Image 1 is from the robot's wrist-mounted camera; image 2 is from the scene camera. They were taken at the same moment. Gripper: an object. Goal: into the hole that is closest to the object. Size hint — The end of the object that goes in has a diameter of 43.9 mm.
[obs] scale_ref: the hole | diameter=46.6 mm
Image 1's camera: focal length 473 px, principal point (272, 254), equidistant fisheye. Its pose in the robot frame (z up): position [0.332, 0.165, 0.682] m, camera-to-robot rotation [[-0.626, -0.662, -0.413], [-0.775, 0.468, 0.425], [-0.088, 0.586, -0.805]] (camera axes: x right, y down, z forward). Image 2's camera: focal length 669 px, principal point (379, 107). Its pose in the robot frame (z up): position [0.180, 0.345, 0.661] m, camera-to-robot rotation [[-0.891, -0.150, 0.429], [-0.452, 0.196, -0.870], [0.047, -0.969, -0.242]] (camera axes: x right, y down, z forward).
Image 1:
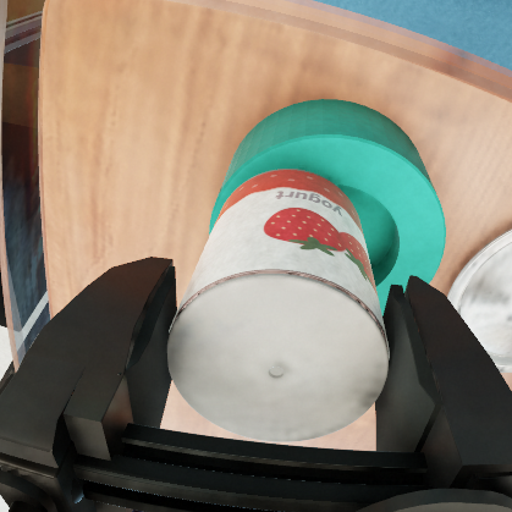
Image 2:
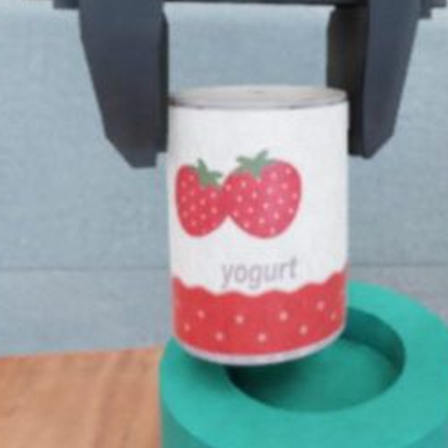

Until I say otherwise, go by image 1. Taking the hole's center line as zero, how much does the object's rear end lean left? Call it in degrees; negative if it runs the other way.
-1
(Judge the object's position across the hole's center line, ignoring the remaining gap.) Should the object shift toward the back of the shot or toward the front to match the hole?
Toward the back
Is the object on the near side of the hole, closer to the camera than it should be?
Yes
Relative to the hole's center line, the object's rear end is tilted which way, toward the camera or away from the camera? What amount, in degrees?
toward, 8°
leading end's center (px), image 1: (289, 236)
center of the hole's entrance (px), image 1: (327, 248)
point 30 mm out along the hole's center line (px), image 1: (328, 312)
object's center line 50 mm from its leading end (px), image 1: (279, 340)
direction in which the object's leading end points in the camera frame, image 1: [0.07, -0.47, 0.88]
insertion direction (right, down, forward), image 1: [0.09, -0.59, 0.81]
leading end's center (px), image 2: (261, 324)
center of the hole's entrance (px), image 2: (316, 350)
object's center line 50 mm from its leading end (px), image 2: (258, 133)
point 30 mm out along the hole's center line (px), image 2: (318, 243)
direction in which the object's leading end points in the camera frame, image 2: [-0.01, 0.99, 0.12]
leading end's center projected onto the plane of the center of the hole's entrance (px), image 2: (261, 343)
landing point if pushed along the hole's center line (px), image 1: (290, 226)
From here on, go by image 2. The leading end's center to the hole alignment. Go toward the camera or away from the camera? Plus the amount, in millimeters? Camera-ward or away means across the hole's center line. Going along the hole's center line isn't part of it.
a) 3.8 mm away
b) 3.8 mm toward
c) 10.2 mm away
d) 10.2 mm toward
b
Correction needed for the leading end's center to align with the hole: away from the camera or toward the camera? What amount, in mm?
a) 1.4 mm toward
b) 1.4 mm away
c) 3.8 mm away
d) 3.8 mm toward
d
